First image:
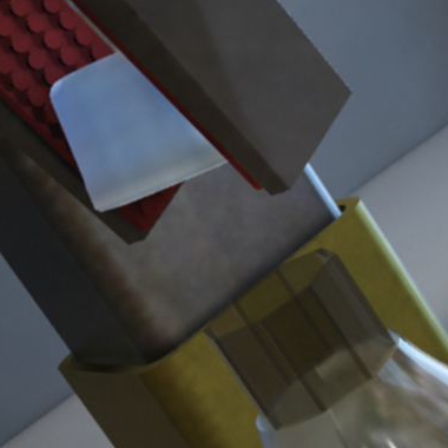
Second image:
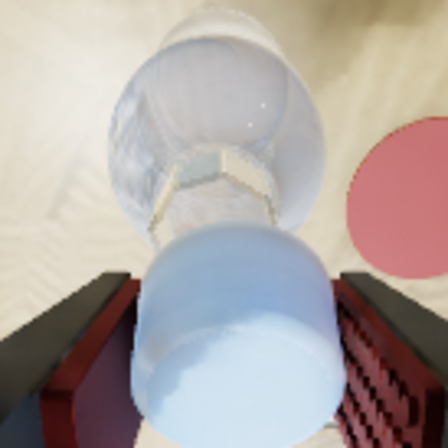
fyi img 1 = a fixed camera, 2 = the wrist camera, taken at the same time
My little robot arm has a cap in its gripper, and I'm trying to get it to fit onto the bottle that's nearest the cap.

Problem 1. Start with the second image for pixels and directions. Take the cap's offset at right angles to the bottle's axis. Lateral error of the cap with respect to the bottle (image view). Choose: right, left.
Right

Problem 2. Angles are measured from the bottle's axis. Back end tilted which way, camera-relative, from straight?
Away from the camera.

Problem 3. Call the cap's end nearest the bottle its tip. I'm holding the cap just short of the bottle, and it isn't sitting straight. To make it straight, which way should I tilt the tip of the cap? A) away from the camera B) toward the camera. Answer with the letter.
A

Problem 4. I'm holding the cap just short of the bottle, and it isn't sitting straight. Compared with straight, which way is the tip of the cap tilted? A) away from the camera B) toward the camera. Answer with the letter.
B

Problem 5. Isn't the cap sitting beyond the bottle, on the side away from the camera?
Yes
